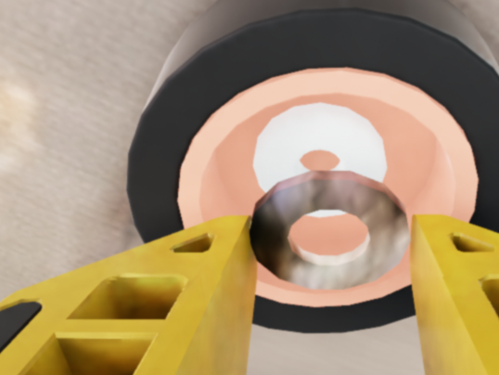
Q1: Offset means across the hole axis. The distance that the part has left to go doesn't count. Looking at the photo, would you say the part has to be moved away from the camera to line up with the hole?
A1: No
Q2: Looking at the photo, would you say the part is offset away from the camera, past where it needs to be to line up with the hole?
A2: Yes
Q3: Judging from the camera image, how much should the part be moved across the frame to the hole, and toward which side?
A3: 0.6 mm toward the left
